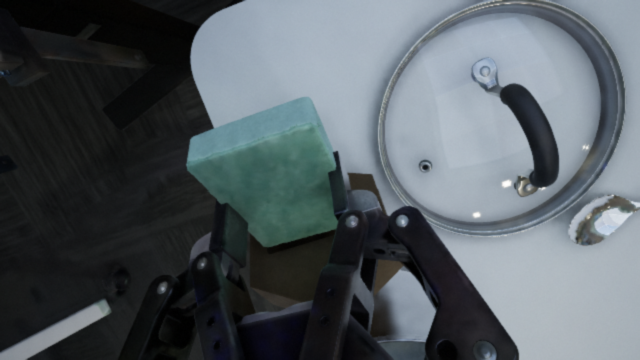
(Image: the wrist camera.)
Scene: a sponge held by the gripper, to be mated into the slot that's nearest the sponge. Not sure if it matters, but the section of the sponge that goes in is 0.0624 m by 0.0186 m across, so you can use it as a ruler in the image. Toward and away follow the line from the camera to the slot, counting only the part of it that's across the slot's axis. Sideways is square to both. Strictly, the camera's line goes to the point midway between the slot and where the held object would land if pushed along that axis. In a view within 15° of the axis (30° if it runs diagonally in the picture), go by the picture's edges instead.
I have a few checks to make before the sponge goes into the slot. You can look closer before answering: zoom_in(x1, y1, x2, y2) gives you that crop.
zoom_in(200, 40, 440, 280)
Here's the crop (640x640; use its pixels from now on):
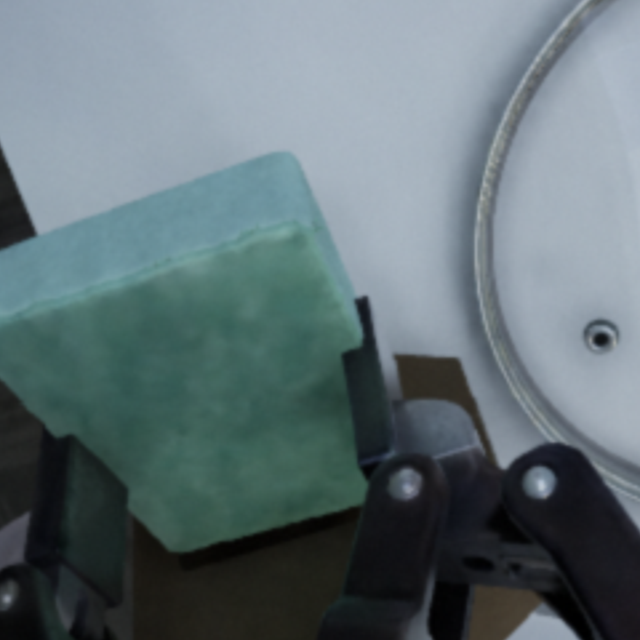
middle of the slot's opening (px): (303, 499)
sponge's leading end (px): (296, 493)
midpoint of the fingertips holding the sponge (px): (224, 366)
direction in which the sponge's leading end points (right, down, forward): [0.32, 0.59, 0.74]
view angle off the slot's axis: 37.7°
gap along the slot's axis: 5.1 mm
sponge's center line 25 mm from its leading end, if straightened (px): (253, 433)
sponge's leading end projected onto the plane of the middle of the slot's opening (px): (304, 505)
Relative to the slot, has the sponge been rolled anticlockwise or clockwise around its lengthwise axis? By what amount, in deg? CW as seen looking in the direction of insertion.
2.2° clockwise
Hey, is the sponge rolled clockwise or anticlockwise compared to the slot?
clockwise
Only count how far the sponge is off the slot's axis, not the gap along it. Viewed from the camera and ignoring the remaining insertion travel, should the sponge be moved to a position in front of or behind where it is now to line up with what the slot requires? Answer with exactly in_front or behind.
behind
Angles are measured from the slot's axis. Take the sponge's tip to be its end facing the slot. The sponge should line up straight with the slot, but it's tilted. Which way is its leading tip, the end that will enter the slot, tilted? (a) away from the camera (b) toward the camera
a
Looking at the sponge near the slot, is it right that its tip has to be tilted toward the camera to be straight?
Yes
